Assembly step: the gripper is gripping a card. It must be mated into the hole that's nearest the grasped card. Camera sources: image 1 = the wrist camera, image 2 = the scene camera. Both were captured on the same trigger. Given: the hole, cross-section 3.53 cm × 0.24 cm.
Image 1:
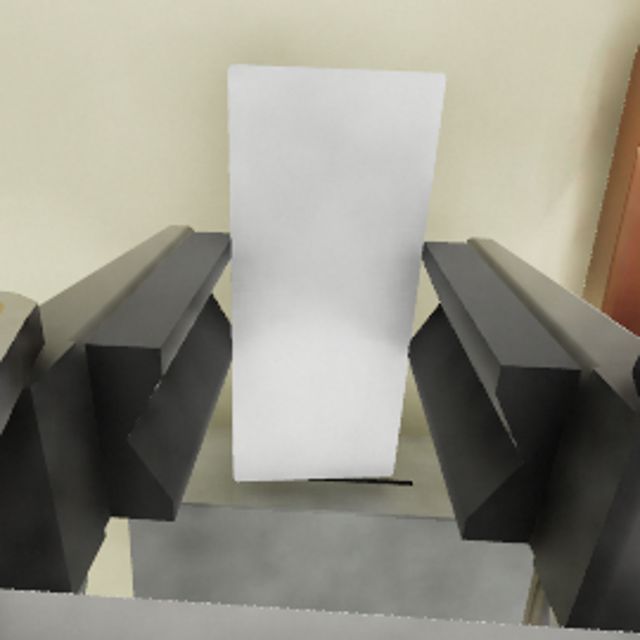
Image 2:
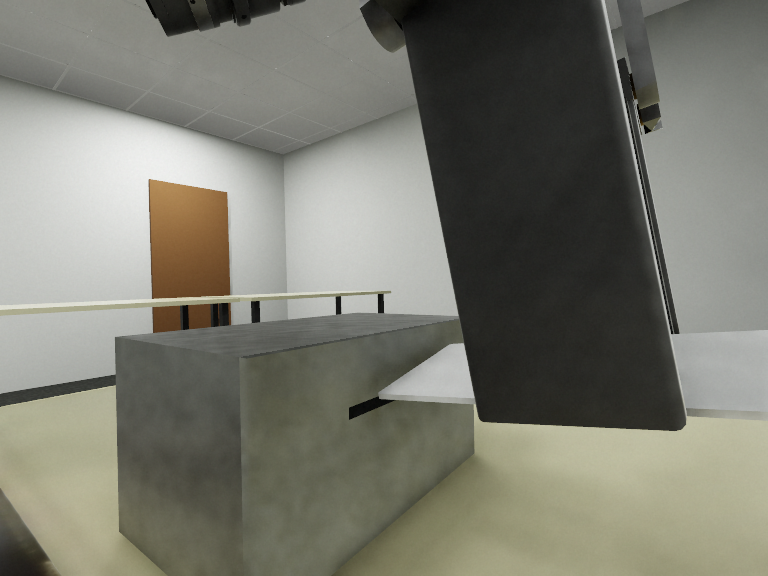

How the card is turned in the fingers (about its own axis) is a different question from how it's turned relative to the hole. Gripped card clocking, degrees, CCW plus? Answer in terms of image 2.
+10°
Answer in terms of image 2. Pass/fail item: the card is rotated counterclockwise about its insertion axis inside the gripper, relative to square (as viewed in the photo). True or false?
True
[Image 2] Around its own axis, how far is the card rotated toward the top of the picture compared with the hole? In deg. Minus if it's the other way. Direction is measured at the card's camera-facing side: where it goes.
-10
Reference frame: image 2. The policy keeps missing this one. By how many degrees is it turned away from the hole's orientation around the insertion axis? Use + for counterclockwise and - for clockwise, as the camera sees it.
10°
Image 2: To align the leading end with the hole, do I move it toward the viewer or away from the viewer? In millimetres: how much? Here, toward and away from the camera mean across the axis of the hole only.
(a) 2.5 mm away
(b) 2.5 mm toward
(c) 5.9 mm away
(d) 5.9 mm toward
b
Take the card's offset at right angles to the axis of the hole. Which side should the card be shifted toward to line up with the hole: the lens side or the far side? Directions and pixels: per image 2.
the lens side
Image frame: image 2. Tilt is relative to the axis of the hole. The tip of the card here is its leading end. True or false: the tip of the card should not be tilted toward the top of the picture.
False
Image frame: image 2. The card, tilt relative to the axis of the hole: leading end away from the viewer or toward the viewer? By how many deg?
Away, 2°
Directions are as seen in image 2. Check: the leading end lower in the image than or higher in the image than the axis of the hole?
Higher
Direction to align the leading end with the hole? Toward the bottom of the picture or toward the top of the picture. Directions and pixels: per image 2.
Down
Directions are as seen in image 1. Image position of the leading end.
(314, 477)
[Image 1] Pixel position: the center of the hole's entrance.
(332, 478)
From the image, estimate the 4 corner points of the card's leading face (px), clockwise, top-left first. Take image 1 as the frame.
(233, 478), (391, 473), (392, 476), (233, 481)
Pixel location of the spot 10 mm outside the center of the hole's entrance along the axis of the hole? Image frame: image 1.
(335, 437)
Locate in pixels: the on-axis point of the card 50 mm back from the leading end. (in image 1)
(329, 233)
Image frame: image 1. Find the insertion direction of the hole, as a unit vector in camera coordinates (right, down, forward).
[-0.03, 0.93, 0.36]
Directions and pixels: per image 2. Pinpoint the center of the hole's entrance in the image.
(399, 393)
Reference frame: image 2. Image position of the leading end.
(419, 367)
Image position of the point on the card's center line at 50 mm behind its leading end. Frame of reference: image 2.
(682, 366)
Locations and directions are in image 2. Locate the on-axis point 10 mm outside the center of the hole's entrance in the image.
(437, 400)
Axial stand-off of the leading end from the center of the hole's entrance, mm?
2.8 mm
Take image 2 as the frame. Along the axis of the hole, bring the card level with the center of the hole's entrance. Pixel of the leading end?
(409, 366)
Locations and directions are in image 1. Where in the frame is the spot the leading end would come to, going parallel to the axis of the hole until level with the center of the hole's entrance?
(313, 489)
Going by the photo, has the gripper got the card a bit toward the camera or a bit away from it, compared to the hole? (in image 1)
A bit toward the camera, 5.7 mm.
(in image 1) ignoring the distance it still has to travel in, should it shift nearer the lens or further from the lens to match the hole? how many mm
further from the lens, 5.7 mm
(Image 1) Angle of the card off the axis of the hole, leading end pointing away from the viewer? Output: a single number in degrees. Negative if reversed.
+7
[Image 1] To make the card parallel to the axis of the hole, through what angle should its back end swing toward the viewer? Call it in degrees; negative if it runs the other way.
-7
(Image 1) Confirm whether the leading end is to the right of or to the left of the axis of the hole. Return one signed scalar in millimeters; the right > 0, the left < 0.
-4.0
